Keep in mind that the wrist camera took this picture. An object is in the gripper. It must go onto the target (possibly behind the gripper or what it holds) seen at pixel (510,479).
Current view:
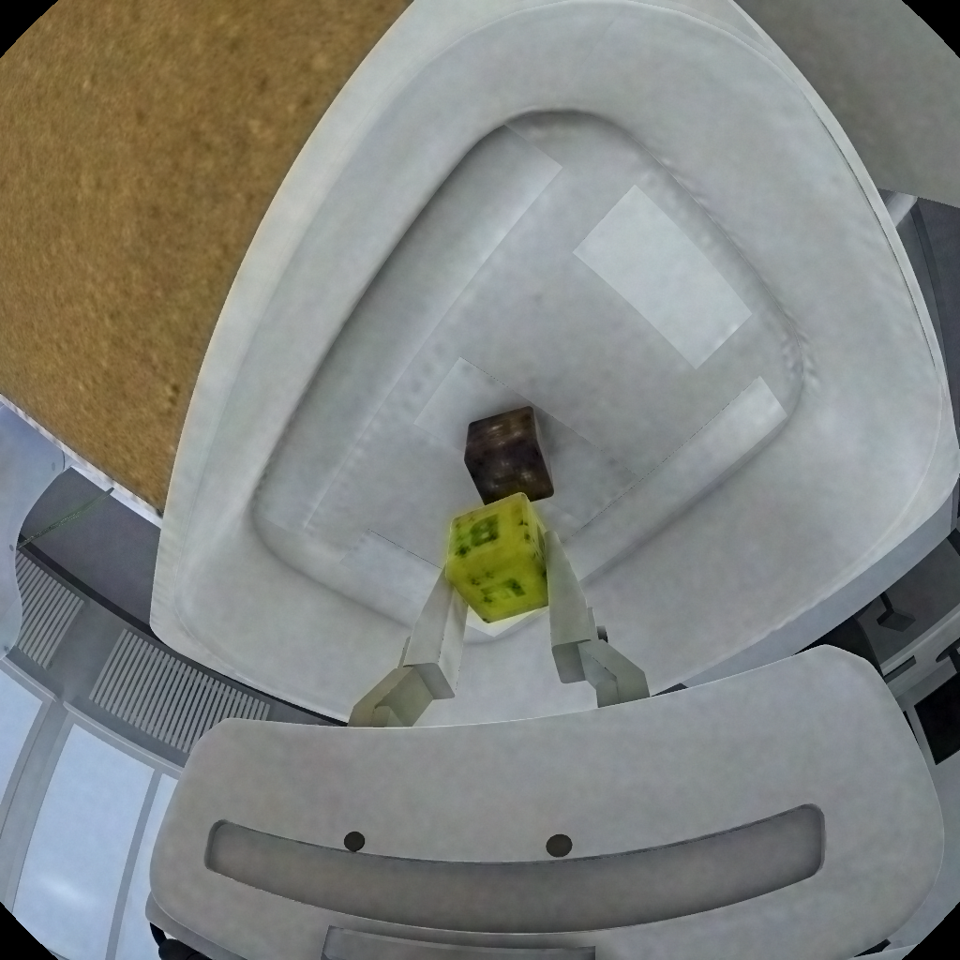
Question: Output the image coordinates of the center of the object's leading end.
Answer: (503, 530)
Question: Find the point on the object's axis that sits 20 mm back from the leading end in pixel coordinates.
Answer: (504, 562)
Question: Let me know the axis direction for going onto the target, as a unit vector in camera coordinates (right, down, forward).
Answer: [0.04, -0.61, 0.79]
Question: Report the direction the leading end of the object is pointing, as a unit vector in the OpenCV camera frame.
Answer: [0.03, -0.59, 0.81]
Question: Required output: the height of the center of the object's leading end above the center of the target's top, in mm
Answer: 24.3
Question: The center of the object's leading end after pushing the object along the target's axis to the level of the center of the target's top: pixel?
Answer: (503, 496)
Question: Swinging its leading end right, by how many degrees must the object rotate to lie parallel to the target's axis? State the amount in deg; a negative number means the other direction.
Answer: 1.0
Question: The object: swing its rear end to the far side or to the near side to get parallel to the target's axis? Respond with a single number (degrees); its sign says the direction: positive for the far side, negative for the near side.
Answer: 1.2
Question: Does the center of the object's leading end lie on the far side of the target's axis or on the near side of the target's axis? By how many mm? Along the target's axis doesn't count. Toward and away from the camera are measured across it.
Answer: 10.4 mm to the far side
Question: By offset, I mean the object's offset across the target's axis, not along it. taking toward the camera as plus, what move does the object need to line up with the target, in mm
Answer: +10.4 mm
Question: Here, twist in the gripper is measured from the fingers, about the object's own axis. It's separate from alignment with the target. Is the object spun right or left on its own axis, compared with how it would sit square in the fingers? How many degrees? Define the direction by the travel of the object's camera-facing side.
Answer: 10.8° left
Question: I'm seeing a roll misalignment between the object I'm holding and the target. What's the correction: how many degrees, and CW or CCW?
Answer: 8.1° CW
